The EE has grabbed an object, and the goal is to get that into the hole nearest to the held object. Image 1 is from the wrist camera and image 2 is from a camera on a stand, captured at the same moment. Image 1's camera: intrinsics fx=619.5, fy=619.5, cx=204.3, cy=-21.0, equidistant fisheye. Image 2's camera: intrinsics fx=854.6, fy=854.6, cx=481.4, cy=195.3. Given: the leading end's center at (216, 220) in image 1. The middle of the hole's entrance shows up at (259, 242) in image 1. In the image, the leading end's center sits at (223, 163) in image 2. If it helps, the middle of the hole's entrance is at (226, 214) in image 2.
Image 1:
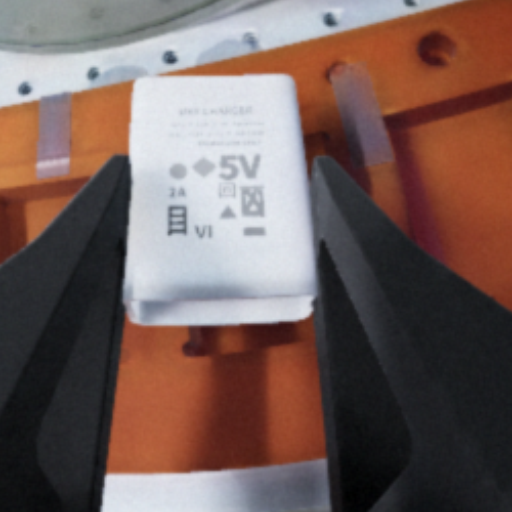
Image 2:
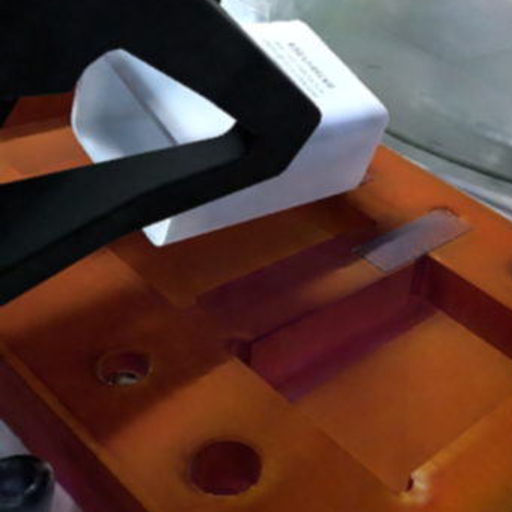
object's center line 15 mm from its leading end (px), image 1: (217, 193)
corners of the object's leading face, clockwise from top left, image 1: (141, 128), (283, 125), (302, 320), (136, 324)
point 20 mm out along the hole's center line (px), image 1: (241, 214)
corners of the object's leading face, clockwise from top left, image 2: (70, 130), (272, 96), (357, 192), (158, 251)
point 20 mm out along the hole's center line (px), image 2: (232, 123)
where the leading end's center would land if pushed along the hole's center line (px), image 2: (221, 189)
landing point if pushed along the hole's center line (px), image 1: (222, 228)

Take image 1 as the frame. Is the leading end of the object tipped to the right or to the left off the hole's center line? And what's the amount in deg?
15° left

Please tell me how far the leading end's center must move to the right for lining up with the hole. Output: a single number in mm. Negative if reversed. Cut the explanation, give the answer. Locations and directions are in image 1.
8

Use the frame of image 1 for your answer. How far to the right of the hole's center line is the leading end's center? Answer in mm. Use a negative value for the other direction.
-8

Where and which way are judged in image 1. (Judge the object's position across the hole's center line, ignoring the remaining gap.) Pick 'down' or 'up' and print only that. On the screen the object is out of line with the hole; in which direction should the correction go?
down

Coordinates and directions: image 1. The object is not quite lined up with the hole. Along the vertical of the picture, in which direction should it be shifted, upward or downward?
Downward

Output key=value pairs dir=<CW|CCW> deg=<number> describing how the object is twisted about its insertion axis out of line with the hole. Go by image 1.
dir=CW deg=4

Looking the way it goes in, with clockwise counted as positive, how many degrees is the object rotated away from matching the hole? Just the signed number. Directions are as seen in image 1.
+4

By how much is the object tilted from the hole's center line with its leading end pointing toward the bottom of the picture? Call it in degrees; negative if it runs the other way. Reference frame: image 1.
2

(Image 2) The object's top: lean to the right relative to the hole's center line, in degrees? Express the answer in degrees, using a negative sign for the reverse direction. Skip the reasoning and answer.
10
